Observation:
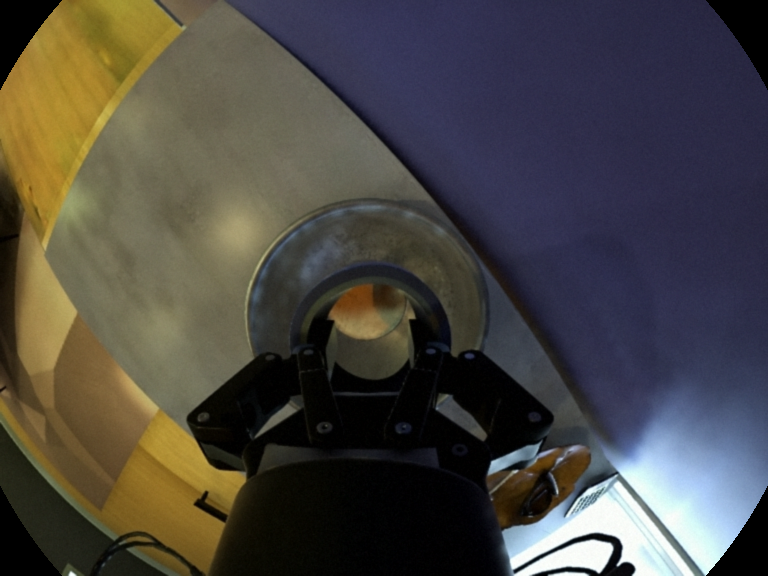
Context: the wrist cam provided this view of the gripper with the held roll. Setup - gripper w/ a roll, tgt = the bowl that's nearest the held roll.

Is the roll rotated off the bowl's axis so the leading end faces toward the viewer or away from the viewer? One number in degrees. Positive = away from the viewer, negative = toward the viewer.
5.0

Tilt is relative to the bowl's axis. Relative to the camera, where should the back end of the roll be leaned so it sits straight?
Away from the camera

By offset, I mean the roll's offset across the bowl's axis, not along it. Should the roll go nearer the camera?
No

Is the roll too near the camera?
Yes

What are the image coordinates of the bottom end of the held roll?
x=371, y=336

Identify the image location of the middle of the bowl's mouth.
x=370, y=331

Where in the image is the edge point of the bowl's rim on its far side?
x=382, y=425

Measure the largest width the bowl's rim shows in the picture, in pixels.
234

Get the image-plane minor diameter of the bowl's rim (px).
218

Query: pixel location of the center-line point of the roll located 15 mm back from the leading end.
x=372, y=344

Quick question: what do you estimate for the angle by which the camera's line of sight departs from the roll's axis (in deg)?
18.6

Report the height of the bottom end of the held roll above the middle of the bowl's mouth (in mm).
33.6

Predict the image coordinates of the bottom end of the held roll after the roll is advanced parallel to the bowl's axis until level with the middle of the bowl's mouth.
x=369, y=319

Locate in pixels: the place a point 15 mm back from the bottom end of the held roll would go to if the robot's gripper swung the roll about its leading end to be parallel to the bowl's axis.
x=373, y=346
